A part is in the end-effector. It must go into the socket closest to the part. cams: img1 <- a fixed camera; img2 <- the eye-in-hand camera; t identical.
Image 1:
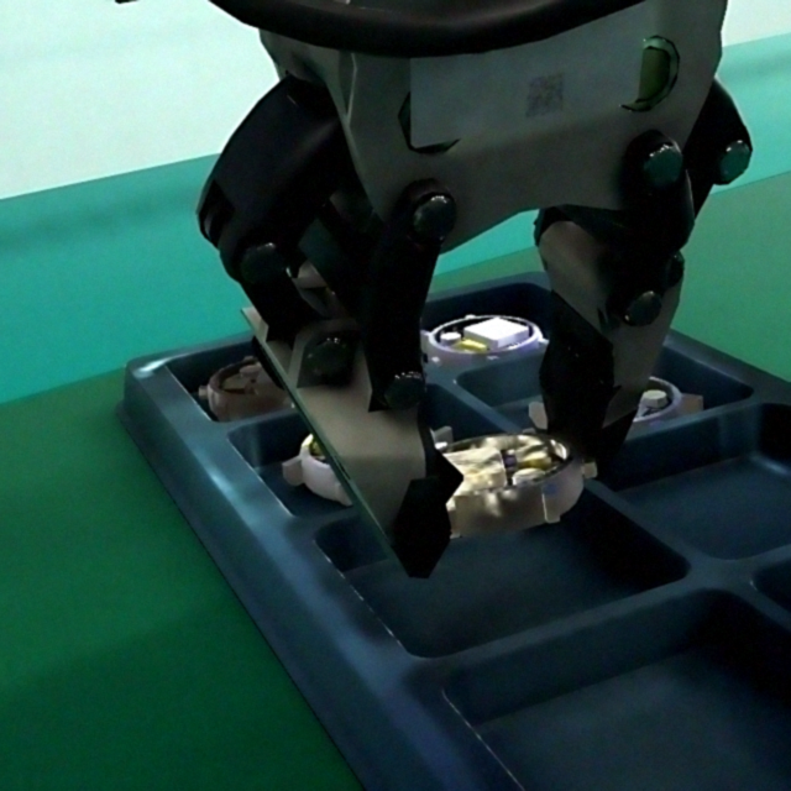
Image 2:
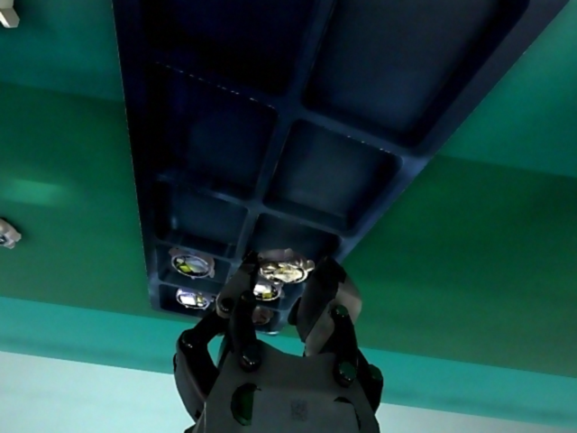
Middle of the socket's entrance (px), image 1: (492, 549)
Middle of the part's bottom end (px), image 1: (497, 504)
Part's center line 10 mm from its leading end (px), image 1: (490, 460)
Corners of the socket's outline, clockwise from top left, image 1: (305, 530), (548, 462), (701, 571), (418, 664)
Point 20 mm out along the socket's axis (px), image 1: (486, 465)
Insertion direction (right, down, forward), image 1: [0.09, 0.92, 0.37]
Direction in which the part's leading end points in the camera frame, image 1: [0.17, 0.95, 0.28]
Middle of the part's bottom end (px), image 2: (283, 261)
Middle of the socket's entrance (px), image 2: (288, 250)
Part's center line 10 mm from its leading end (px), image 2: (282, 273)
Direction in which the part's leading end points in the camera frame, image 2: [0.09, -0.77, 0.63]
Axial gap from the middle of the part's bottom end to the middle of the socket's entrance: 9.7 mm
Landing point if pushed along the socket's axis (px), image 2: (284, 250)
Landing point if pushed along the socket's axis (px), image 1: (499, 544)
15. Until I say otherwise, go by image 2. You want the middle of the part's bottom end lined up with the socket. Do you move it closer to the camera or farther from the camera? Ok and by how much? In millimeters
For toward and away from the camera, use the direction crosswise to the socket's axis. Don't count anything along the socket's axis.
Closer, 0.4 mm
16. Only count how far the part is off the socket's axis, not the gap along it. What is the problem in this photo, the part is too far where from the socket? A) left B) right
A
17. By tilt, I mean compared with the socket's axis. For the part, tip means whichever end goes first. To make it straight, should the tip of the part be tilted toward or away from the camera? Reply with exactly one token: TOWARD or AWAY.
AWAY
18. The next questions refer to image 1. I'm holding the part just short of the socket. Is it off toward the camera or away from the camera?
It's off away from the camera.
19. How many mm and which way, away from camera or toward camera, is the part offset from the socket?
2.1 mm away from the camera.
